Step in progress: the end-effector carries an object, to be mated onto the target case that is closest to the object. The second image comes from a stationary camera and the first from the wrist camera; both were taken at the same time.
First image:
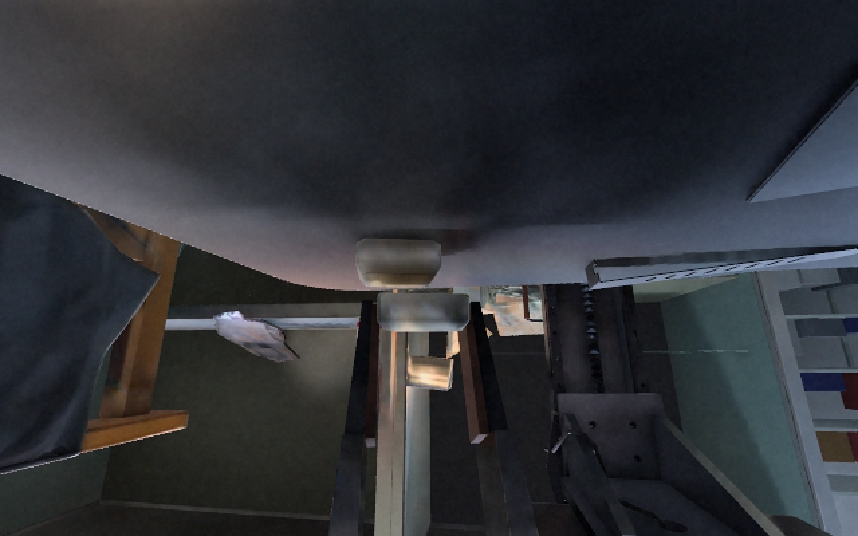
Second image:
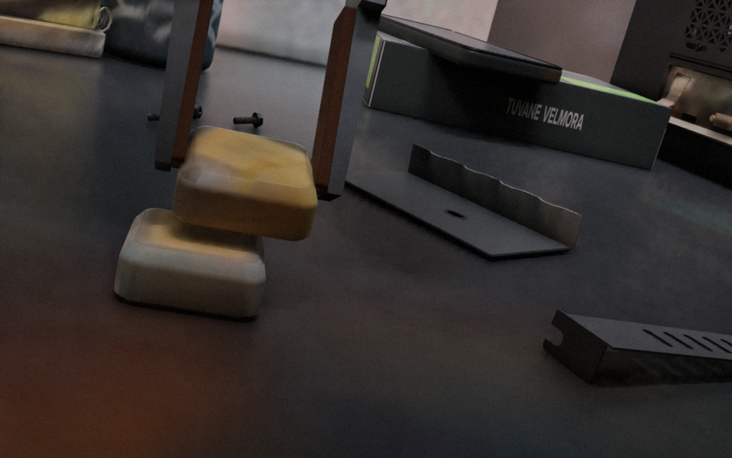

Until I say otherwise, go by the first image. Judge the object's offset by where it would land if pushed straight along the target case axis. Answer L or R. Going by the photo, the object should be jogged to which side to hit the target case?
L
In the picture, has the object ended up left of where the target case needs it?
No
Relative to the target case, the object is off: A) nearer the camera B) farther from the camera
A
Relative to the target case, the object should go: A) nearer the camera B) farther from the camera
B
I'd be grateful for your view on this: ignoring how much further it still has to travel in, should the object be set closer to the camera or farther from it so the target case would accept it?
farther
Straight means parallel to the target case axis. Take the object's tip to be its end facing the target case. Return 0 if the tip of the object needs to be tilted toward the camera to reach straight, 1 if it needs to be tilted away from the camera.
1
